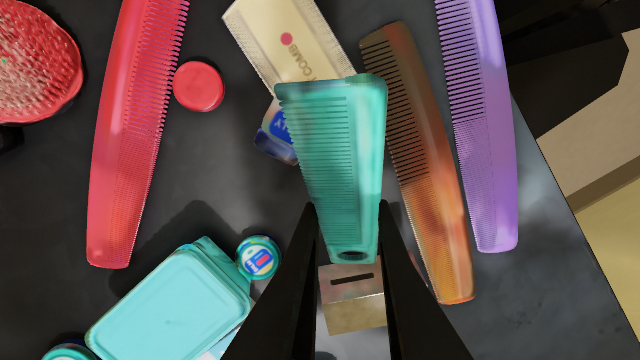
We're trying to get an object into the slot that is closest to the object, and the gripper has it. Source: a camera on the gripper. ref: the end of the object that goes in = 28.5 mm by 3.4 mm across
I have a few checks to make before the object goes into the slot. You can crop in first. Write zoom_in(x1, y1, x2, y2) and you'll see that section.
zoom_in(250, 90, 480, 320)
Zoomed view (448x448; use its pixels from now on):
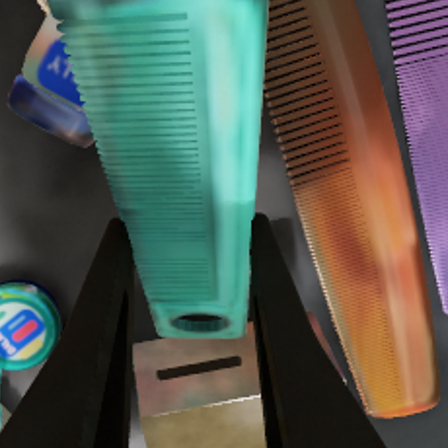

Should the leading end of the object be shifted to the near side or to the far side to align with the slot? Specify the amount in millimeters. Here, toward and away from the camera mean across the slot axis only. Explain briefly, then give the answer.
Leading end at (202, 333), slot at (198, 368)
Gap along the axis ≈ 16.3 mm
Pushed straight in, it lands at (206, 366)
Its miss has a component of 0.3 px to the far side
Scale that way ≈ 2.36 px/mm
Offset = 0.3 / 2.36 = 0.1 mm
So: Near side, 0.1 mm

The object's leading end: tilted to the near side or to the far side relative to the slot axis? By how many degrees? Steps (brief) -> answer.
If it were straight, the object would be seen about 43° from end-on
It's seen about 17° from end-on
Its back end leans 43 - 17 = 26° to the near side, so its leading end points to the far side
So: Far side, 26°

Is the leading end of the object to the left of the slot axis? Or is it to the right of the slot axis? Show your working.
Leading end at (202, 333), slot at (198, 368)
Gap along the axis ≈ 16.3 mm
Pushed straight in, it lands at (206, 366)
Its miss has a component of 7.9 px right
Scale that way ≈ 2.94 px/mm
Offset = 7.9 / 2.94 = 2.7 mm
So: Right

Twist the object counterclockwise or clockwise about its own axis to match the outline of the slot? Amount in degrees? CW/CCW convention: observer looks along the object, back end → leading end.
Counterclockwise, 12°
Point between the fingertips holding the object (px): (188, 227)
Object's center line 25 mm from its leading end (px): (198, 307)
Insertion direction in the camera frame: [0.15, 0.84, 0.53]
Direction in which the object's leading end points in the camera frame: [0.14, 0.52, 0.84]
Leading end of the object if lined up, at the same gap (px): (193, 334)
